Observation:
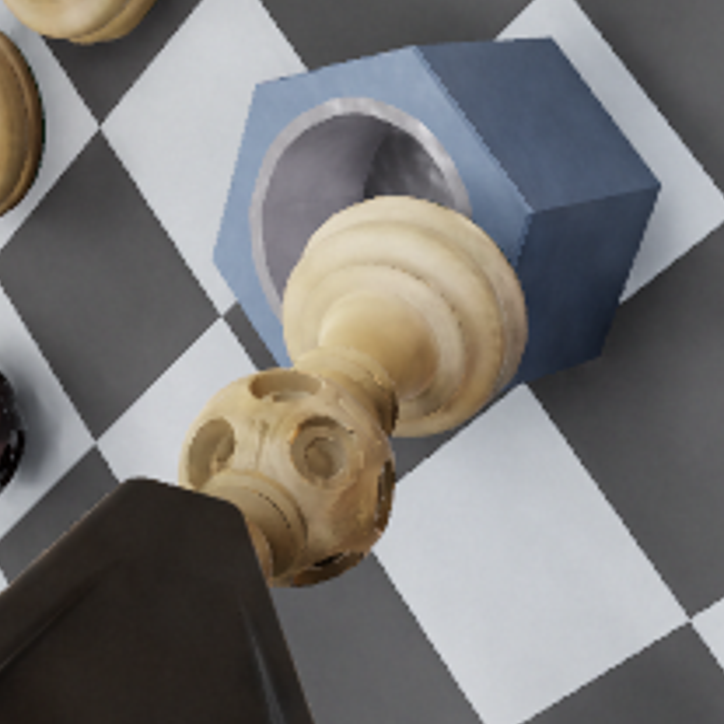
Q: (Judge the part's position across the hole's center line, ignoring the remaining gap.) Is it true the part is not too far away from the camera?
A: Yes
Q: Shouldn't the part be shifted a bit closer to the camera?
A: No
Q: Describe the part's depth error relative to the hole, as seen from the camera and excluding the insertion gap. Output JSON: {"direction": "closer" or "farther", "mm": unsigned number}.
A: {"direction": "closer", "mm": 10.5}
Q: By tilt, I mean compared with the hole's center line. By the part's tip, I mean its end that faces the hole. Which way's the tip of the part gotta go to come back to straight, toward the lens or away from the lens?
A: Toward
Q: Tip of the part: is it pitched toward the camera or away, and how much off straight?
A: Away, 11°
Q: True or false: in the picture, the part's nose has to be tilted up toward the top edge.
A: False
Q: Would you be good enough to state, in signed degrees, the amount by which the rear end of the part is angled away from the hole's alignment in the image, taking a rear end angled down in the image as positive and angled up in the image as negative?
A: +17°
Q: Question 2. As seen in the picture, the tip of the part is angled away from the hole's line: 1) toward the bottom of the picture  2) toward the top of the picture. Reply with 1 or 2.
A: 2
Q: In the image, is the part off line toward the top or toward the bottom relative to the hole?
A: Toward the bottom
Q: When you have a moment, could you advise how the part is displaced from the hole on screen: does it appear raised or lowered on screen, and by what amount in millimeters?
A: Lowered, 9.8 mm
